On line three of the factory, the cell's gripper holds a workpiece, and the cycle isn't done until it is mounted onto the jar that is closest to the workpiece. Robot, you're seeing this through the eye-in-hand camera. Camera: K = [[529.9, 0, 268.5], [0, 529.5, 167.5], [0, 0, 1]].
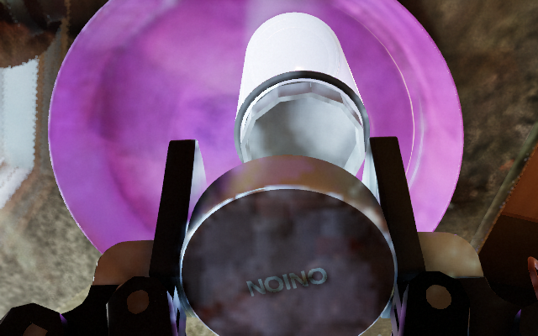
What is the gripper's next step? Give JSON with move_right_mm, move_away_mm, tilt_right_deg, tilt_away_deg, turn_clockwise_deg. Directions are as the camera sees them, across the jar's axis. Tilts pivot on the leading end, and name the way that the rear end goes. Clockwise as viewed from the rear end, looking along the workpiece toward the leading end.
{"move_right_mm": 5.6, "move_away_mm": 2.9, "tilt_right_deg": 1, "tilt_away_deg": 1, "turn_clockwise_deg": 0}
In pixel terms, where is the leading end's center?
(287, 242)
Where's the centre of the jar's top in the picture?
(302, 151)
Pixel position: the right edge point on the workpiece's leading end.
(387, 237)
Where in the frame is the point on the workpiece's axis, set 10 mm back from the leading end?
(287, 272)
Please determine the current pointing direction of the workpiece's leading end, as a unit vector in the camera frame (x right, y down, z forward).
[0.03, -0.47, 0.88]
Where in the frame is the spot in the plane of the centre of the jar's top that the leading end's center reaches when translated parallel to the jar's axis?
(283, 144)
